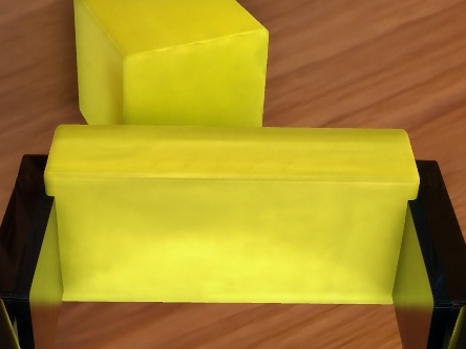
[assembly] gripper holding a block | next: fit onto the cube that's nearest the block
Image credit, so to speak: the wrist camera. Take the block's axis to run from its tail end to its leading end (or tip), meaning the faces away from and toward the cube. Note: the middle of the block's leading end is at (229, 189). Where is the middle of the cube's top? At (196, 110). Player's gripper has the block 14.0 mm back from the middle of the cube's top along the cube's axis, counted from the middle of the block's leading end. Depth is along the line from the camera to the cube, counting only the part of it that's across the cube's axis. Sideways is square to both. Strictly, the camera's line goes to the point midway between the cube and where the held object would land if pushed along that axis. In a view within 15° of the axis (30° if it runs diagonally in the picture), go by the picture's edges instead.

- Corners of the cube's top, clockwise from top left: (118, 56), (270, 26), (263, 157), (125, 192)
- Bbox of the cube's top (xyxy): [118, 26, 270, 192]
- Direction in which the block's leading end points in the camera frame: [0.00, -0.58, 0.82]
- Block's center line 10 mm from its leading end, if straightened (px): (254, 221)
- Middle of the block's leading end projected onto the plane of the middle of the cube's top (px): (198, 149)
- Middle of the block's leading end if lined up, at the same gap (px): (228, 149)

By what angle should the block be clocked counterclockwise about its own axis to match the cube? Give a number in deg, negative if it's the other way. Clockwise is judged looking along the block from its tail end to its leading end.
0

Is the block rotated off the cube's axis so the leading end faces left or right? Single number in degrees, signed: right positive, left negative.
+22

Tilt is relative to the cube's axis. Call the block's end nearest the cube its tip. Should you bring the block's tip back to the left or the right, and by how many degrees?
The left, 22°

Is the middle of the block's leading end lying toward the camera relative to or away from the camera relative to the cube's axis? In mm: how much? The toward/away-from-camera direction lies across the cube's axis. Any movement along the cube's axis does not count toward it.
Away, 8 mm

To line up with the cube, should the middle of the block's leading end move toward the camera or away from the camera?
Toward
